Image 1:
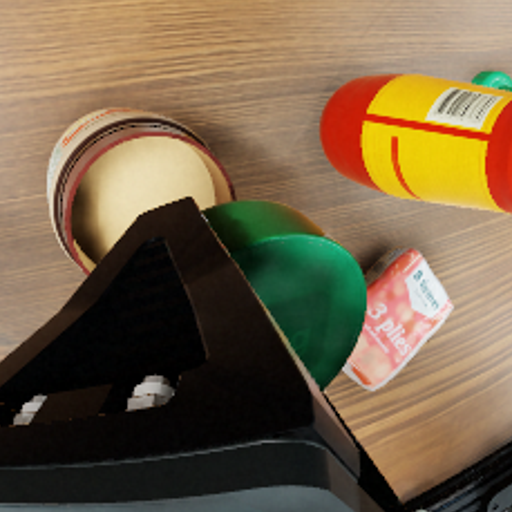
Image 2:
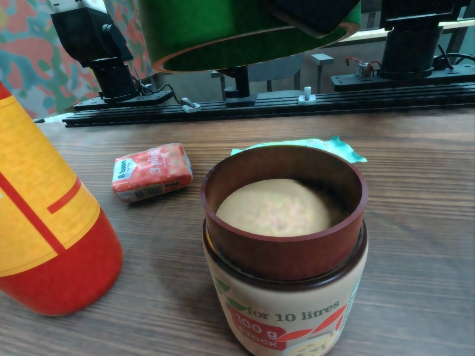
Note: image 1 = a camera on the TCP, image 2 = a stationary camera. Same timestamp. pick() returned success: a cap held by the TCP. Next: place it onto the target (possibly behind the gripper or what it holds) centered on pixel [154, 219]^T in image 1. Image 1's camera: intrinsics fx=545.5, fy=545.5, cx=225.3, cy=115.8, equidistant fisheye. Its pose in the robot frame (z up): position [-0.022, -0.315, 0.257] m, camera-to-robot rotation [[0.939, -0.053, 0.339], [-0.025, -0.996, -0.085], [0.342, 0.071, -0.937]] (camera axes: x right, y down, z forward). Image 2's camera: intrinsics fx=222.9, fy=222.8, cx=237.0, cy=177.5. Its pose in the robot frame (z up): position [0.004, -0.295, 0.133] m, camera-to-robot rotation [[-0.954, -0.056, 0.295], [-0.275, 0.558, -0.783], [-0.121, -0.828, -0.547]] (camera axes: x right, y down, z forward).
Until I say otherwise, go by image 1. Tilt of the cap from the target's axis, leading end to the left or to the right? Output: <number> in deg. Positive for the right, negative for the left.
-6
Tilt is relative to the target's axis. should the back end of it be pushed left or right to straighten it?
left
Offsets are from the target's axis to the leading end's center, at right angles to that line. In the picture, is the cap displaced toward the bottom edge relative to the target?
Yes
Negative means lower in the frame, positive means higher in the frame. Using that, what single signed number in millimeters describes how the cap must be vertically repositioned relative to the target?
+16.8 mm
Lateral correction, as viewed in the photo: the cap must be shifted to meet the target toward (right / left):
Left
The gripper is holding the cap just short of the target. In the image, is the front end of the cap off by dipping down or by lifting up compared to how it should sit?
up
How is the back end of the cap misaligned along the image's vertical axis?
Tilted down
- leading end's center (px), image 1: (228, 309)
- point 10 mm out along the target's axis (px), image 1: (161, 227)
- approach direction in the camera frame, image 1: [-0.34, -0.07, 0.94]
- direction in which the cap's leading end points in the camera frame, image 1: [-0.43, -0.25, 0.87]
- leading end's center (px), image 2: (250, 54)
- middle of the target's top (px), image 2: (278, 179)
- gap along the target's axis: 40.2 mm
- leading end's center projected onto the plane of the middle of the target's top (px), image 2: (258, 156)
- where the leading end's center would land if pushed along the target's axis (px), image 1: (188, 263)
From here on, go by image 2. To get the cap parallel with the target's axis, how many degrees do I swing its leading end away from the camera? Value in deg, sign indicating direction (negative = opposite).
12
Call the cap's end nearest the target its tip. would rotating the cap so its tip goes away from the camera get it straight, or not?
yes
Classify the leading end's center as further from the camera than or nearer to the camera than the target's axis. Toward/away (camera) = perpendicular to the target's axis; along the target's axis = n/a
further
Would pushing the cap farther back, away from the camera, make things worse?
Yes
